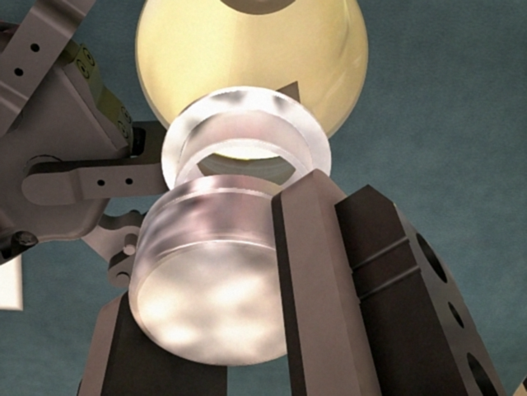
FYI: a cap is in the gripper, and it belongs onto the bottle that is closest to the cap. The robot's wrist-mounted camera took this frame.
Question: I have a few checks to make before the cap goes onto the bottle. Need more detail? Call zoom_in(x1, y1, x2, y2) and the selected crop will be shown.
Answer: zoom_in(90, 60, 370, 340)
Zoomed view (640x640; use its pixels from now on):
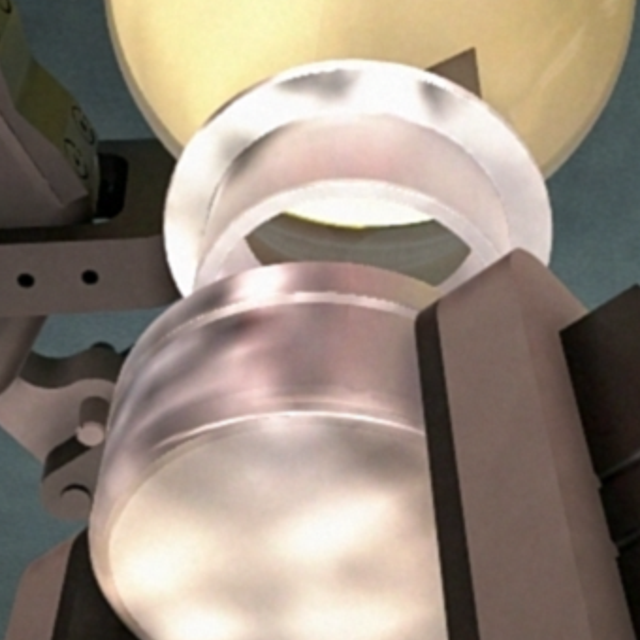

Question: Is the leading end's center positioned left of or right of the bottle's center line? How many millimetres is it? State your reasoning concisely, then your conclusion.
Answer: Leading end at (324, 429), bottle at (354, 324)
Gap along the axis ≈ 11.8 mm
Pushed straight on, it lands at (330, 323)
Its miss has a component of 23.6 px left
Scale that way ≈ 13.28 px/mm
Offset = 23.6 / 13.28 = 1.8 mm
So: left, 1.8 mm

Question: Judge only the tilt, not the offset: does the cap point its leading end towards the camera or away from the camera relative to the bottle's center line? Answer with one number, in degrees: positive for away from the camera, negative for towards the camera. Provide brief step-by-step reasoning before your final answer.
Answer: If it were straight, the cap would be seen about 42° from end-on
It's seen about 43° from end-on
Its back end leans 43 - 42 = 1° away from the camera, so its leading end points towards the camera
So: -1

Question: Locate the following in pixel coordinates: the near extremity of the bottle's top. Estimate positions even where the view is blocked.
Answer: (362, 179)

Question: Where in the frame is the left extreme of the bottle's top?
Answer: (187, 317)

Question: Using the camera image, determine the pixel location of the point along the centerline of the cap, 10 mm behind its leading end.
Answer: (318, 543)

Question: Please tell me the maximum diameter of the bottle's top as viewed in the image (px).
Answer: 330 px

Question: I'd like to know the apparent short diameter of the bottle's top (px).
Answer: 265 px

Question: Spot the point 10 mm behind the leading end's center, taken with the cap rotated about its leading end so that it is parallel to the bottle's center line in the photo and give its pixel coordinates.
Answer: (318, 540)
